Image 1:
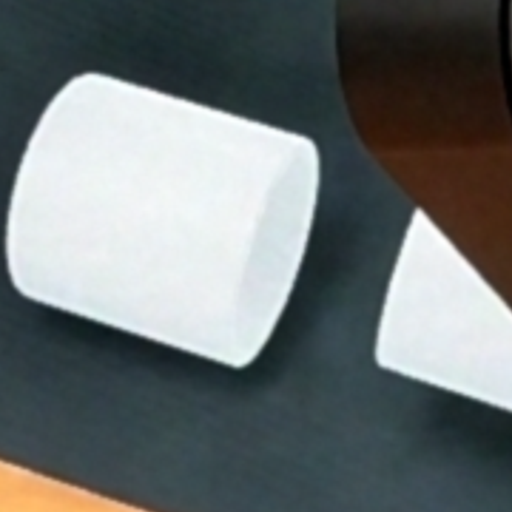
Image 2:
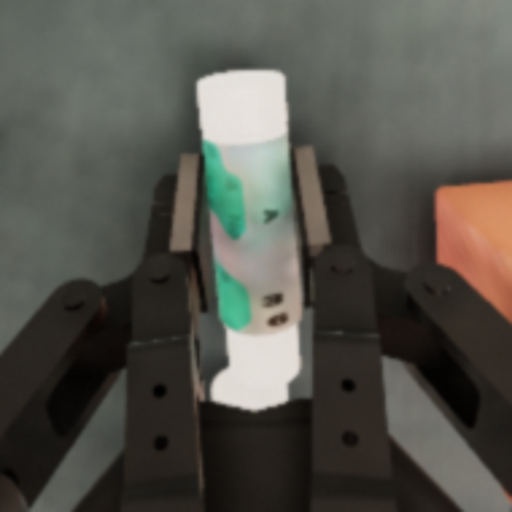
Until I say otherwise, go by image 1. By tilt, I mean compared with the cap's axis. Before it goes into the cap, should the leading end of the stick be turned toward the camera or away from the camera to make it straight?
away

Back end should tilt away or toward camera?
toward

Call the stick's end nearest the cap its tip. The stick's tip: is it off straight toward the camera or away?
Toward, by 2°.

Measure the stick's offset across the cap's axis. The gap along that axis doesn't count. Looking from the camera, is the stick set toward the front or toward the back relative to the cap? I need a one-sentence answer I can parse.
It is set toward the front.

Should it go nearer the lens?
No

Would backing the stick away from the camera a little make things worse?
No

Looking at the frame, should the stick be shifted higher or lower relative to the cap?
Lower

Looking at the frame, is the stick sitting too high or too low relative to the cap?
Too high
